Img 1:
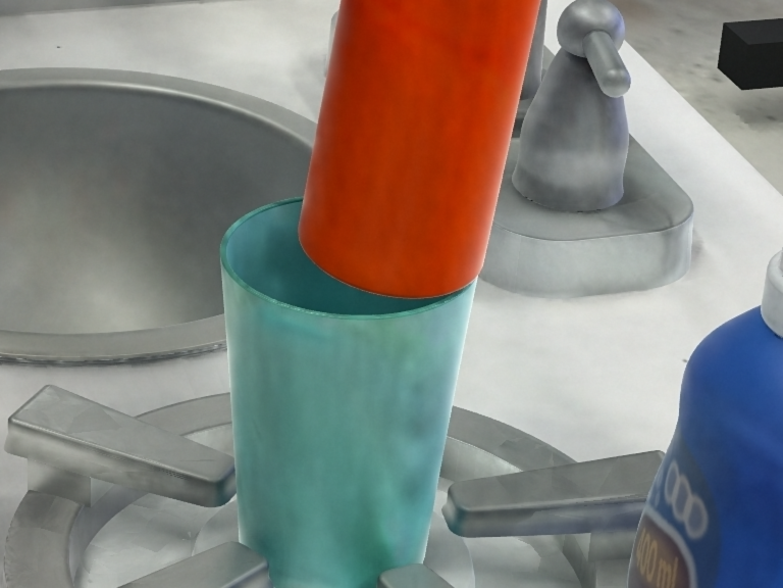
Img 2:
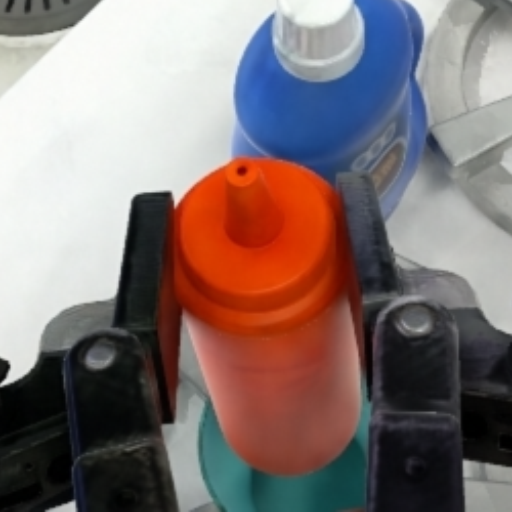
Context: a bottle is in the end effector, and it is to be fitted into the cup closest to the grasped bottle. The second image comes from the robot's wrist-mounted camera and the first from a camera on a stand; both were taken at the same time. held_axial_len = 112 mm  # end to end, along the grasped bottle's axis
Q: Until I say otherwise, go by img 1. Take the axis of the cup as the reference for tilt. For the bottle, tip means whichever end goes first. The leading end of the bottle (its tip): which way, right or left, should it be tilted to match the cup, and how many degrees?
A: Right, 6.2°

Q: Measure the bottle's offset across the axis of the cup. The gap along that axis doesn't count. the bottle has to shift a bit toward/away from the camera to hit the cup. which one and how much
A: away, 2.2 mm

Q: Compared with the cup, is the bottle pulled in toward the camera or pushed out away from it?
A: Pulled in

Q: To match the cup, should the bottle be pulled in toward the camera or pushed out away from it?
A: Pushed out

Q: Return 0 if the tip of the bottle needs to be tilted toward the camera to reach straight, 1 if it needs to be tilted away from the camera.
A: 0

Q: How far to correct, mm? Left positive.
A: 7.3 mm
